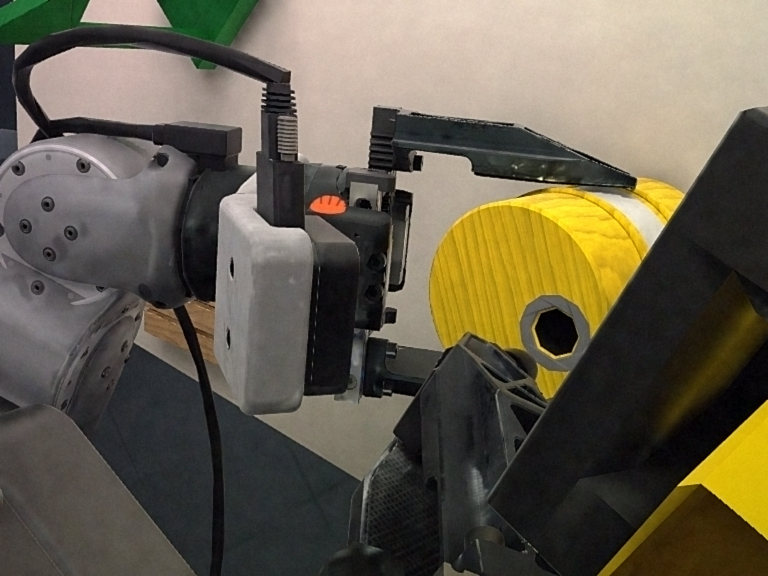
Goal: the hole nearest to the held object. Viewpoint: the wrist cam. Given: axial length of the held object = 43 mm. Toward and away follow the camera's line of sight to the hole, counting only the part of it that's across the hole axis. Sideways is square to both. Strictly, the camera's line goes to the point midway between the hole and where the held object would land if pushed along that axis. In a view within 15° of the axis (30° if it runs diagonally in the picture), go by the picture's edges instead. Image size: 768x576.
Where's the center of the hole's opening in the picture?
[554, 333]

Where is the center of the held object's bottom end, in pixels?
[521, 367]

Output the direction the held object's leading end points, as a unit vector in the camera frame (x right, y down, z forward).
[0.60, -0.15, 0.78]

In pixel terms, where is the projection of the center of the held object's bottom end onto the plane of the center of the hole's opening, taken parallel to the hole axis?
[577, 340]

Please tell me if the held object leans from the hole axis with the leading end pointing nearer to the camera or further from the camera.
further

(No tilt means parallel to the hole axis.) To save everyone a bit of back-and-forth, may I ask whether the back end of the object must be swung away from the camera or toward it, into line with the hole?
Away

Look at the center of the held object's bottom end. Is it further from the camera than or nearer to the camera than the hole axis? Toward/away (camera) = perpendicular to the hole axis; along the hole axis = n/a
nearer

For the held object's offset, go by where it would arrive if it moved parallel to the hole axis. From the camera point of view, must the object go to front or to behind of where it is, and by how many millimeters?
To behind, 6 mm
